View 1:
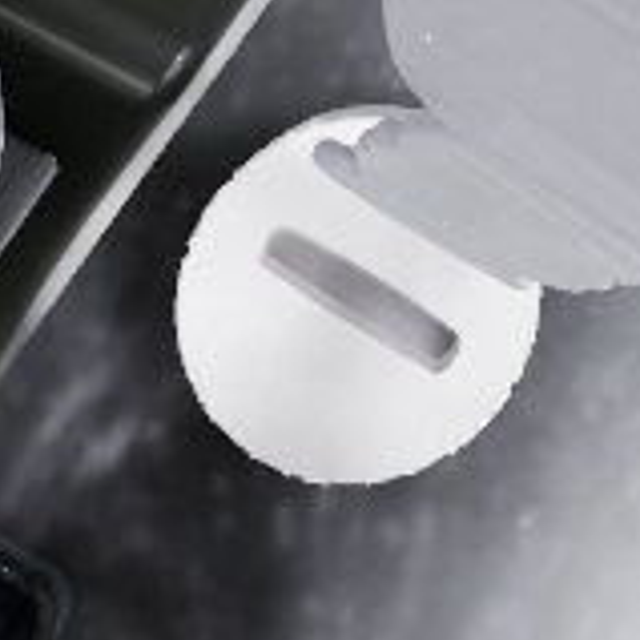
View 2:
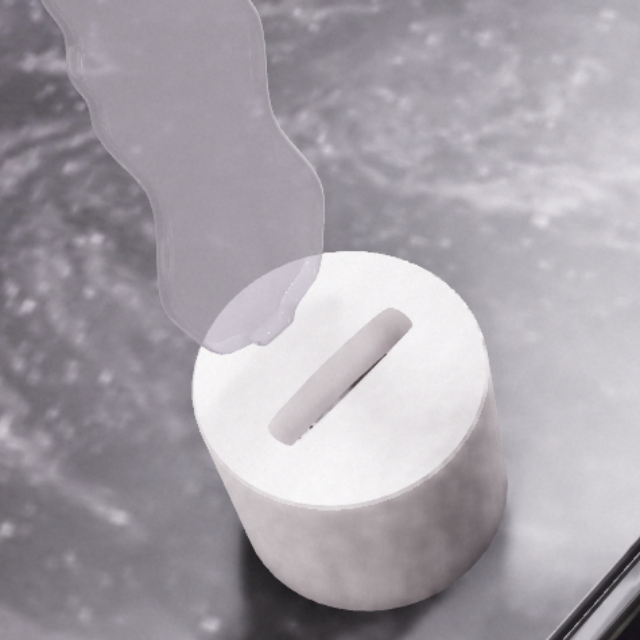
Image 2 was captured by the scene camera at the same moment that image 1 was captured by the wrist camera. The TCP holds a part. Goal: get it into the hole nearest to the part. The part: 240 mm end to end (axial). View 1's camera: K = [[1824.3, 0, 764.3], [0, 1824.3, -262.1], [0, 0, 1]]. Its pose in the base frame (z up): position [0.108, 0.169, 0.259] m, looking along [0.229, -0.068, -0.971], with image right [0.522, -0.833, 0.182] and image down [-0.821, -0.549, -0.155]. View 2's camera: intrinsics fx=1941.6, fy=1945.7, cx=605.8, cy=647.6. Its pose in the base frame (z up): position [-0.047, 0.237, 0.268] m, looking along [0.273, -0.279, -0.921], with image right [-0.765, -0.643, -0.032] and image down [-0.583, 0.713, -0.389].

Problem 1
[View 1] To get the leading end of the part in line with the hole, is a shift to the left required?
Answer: yes

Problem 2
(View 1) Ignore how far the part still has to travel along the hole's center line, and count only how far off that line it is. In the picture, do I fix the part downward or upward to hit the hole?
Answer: Fix it downward in the picture.

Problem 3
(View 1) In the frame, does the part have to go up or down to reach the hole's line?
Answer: It has to go down in the frame.

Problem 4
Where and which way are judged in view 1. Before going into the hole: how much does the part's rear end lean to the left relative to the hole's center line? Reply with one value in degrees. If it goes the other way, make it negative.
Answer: -9

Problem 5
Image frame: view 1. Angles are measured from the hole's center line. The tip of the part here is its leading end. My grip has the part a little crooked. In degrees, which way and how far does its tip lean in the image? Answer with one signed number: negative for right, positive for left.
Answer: 9°

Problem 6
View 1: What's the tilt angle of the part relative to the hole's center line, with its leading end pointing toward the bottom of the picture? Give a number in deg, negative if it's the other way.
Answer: 6

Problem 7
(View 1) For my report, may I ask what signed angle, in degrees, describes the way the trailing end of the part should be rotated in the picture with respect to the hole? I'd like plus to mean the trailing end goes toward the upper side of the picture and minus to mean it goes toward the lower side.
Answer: -6°
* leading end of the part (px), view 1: (403, 211)
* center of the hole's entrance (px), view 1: (361, 298)
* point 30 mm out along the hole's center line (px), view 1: (351, 341)
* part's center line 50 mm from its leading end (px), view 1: (488, 199)
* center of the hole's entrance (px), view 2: (339, 374)
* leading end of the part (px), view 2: (275, 334)
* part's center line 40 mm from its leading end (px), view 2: (190, 114)
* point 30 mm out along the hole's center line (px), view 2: (301, 250)
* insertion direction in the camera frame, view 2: [0.03, 0.39, 0.92]
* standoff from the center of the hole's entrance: 1.2 mm
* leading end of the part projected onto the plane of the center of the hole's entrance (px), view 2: (276, 339)
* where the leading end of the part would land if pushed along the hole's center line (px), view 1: (403, 210)

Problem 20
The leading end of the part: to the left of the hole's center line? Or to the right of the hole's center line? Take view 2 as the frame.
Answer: left

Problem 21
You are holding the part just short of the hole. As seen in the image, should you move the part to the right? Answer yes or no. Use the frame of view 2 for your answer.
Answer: Yes

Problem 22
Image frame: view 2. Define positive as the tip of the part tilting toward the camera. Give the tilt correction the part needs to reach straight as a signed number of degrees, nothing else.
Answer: -11

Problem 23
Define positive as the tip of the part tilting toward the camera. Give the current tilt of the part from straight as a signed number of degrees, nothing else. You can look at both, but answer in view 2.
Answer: 11
